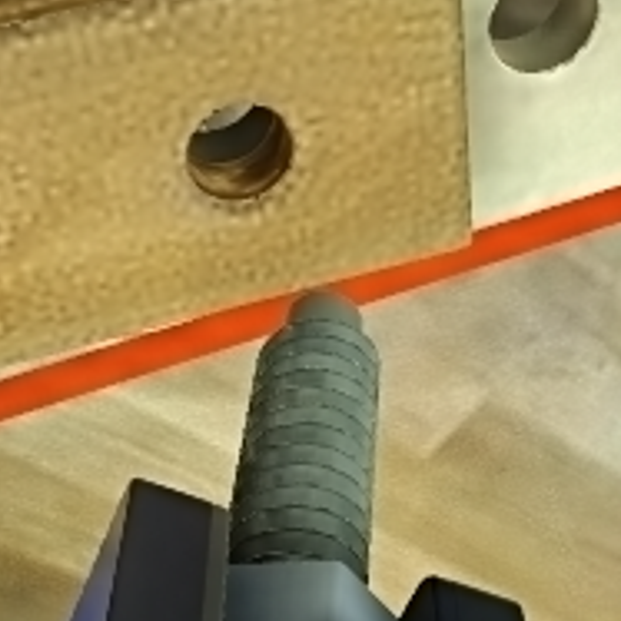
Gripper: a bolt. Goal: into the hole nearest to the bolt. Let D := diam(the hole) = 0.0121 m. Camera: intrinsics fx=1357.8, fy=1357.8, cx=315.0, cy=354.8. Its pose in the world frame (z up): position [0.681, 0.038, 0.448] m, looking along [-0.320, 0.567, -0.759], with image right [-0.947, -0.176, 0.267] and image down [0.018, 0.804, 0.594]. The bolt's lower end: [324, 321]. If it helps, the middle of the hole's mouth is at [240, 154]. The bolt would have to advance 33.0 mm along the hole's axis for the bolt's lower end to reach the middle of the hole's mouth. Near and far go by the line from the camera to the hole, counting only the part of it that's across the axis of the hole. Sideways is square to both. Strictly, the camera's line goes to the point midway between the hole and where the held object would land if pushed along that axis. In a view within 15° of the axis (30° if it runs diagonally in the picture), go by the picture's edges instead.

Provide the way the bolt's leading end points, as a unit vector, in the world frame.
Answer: [-0.34, -0.01, -0.94]
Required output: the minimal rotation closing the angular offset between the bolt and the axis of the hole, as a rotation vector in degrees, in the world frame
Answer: [1, -20, 0]
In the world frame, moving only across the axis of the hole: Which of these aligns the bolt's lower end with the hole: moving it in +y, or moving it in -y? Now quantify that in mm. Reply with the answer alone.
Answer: 0 mm
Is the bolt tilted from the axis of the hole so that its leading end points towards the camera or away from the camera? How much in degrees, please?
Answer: 10° away
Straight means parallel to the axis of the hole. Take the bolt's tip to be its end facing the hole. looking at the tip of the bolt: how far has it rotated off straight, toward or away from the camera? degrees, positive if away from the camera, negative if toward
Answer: +10°
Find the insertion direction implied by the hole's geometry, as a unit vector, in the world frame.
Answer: [0.00, 0.00, -1.00]
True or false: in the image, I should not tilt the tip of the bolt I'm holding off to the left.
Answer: False
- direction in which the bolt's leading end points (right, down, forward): [0.07, -0.57, 0.82]
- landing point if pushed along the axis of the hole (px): [243, 151]
